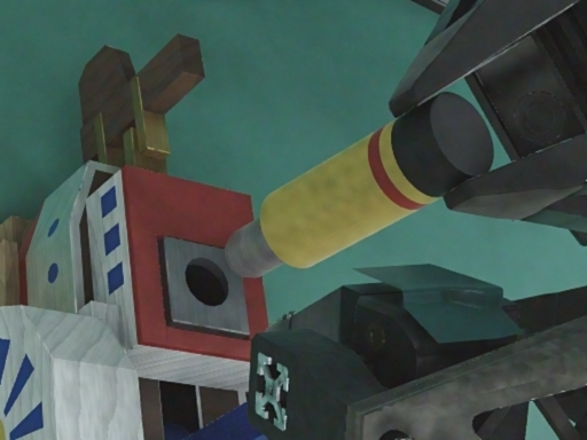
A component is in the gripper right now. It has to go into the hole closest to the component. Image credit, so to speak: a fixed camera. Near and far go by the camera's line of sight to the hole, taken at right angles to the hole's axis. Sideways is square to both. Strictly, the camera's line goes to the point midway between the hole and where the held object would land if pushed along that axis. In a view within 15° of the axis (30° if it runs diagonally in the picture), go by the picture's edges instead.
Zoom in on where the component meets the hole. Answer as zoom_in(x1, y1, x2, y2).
zoom_in(120, 120, 380, 380)
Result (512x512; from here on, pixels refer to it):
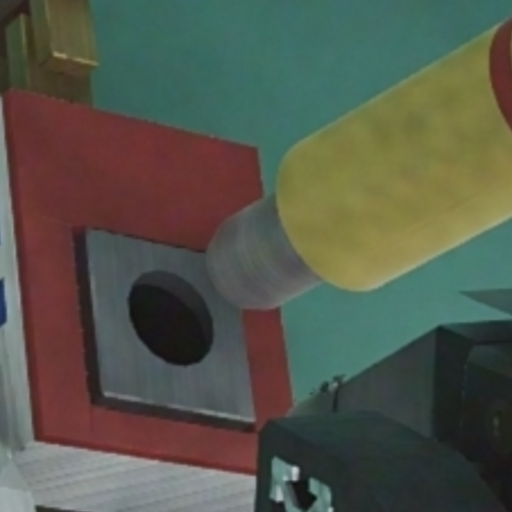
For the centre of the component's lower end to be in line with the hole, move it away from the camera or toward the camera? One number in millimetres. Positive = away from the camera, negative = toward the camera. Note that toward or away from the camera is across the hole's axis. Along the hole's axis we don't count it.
-2.8
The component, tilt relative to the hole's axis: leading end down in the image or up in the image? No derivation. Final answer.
up
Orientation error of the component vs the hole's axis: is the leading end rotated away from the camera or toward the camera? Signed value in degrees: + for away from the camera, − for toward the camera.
0.0
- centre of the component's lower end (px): [238, 270]
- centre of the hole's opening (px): [171, 317]
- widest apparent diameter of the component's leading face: 92 px
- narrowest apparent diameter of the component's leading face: 64 px
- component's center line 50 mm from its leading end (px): [487, 131]
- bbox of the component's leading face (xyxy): [202, 227, 274, 313]
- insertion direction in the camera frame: [-0.61, 0.44, 0.67]
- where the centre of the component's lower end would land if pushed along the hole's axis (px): [183, 310]
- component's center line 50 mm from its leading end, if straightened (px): [468, 104]
